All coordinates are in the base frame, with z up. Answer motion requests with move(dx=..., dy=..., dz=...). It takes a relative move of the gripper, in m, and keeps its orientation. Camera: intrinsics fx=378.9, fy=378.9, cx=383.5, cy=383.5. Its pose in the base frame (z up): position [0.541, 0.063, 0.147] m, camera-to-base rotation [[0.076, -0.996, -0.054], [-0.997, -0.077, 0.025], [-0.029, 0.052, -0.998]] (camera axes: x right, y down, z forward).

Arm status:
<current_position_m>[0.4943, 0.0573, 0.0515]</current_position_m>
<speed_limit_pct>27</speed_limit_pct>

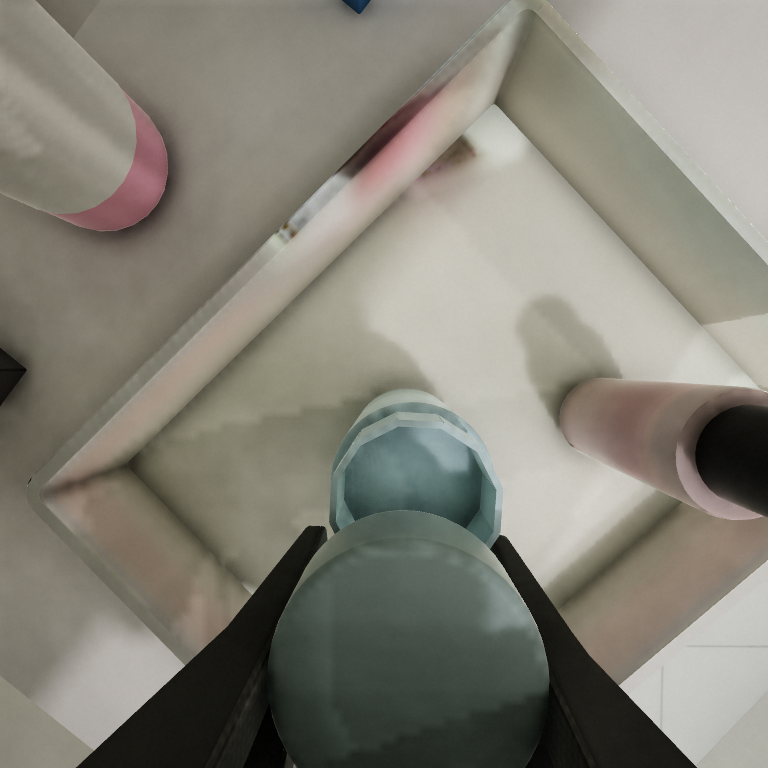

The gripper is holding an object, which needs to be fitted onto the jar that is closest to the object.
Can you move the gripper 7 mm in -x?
move(dx=-0.0070, dy=0.0000, dz=0.0000)

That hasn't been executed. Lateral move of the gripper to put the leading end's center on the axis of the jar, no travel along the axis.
move(dx=0.0190, dy=-0.0009, dz=0.0000)
